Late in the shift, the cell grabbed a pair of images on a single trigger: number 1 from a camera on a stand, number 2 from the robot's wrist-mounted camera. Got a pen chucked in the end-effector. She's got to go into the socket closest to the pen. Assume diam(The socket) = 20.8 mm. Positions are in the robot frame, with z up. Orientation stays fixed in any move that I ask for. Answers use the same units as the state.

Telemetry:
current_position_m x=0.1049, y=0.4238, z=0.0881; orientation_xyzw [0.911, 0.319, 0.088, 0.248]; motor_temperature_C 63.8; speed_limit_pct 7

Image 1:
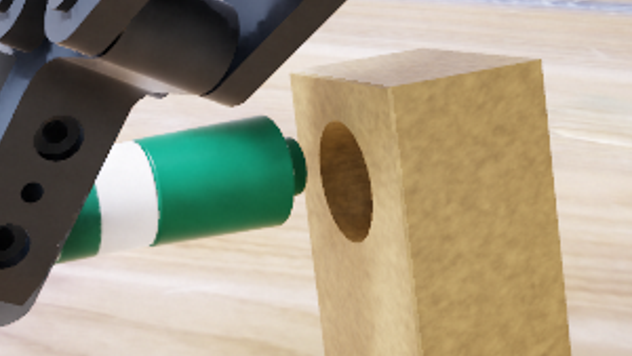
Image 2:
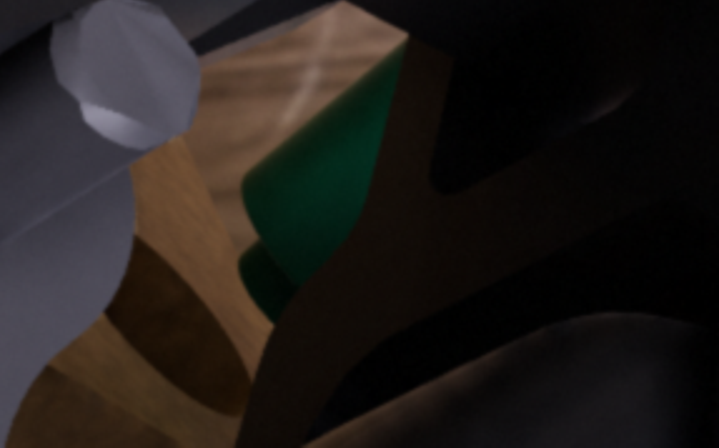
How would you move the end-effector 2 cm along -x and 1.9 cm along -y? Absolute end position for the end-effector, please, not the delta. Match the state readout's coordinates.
x=0.0849, y=0.4048, z=0.0881
